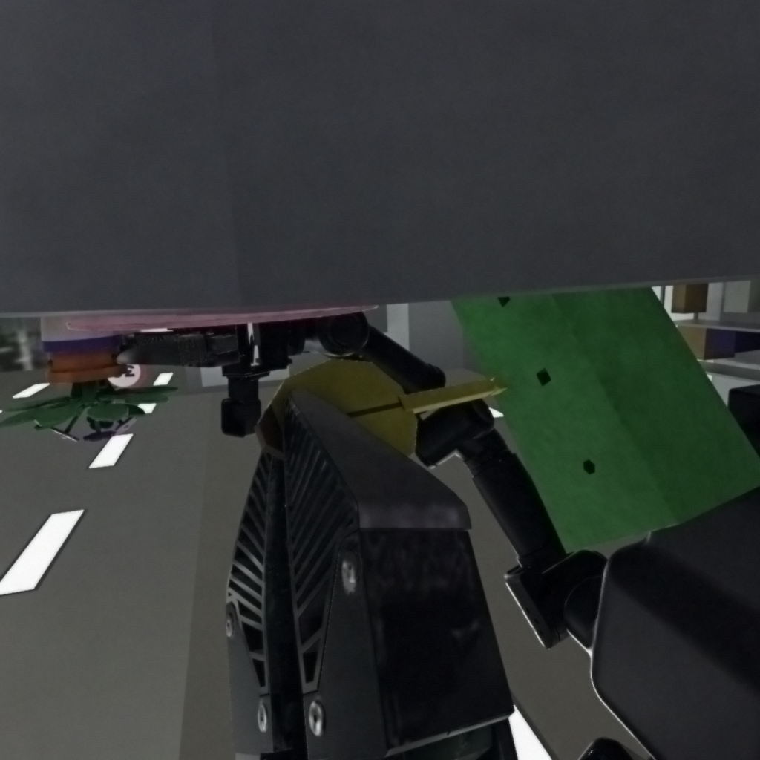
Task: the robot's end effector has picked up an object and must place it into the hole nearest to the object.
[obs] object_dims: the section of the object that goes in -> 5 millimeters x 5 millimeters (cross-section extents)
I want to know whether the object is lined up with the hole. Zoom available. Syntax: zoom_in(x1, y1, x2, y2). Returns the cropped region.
zoom_in(390, 310, 560, 480)
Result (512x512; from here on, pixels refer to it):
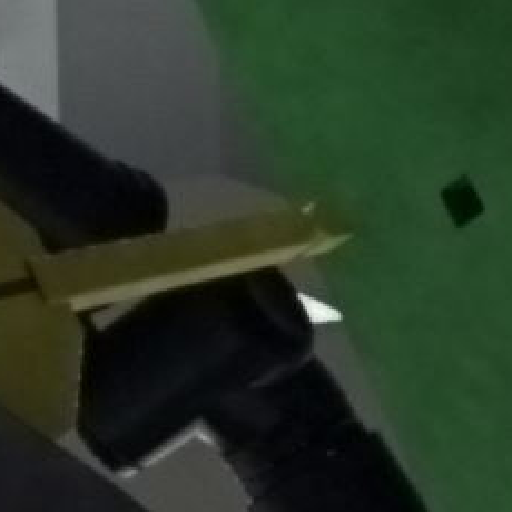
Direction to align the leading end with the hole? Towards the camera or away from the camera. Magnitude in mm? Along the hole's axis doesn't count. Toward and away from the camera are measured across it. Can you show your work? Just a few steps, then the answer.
Leading end at [332, 225], hole at [461, 201]
Gap along the axis ≈ 22.3 mm
Pushed straight in, it lands at [460, 199]
Its miss has a component of 0.8 px away from the camera
Scale that way ≈ 5.8 px/mm
Offset = 0.8 / 5.8 = 0.1 mm
=> Towards, 0.1 mm
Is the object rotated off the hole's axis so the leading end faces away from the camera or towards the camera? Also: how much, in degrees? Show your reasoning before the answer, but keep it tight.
If it were straight, the object would be seen about 48° from end-on
It's seen about 35° from end-on
Its tail end leans 48 - 35 = 13° towards the camera, so its leading end points away from the camera
=> Away, 13°
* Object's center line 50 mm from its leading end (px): [48, 286]
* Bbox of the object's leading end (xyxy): [308, 197, 356, 252]
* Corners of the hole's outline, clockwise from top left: [438, 192], [465, 171], [485, 210], [457, 230]
